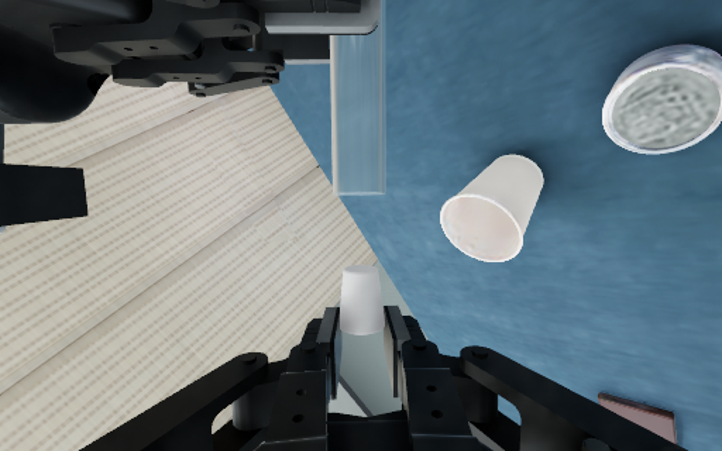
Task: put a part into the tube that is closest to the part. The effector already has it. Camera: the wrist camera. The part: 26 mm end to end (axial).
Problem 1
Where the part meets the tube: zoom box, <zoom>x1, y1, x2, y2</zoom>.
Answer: <zoom>260, 150, 450, 340</zoom>
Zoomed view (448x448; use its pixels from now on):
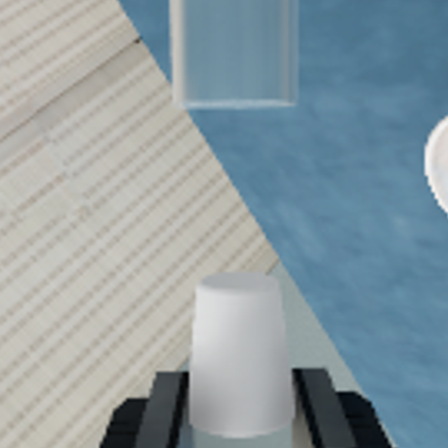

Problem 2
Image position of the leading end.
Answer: (238, 279)

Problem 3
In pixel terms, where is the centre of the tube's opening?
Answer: (234, 106)

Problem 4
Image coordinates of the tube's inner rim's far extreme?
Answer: (234, 105)

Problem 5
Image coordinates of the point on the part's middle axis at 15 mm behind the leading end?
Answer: (239, 358)

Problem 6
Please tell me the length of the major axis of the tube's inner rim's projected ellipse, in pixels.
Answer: 110

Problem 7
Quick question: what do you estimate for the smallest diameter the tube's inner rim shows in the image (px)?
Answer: 3

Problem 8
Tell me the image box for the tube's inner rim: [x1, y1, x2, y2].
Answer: [179, 105, 290, 108]

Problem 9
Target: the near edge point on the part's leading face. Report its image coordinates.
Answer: (238, 289)

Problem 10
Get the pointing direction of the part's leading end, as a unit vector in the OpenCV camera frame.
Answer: [-0.02, -0.99, -0.10]

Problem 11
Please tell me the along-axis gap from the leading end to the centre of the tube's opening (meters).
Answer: 0.0323

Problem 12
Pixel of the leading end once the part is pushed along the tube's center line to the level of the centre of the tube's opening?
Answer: (236, 105)

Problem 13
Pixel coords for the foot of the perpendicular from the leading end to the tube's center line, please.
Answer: (236, 293)

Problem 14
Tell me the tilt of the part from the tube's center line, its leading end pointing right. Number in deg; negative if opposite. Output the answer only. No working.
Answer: 0

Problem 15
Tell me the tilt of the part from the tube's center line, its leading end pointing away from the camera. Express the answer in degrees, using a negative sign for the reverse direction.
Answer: 1
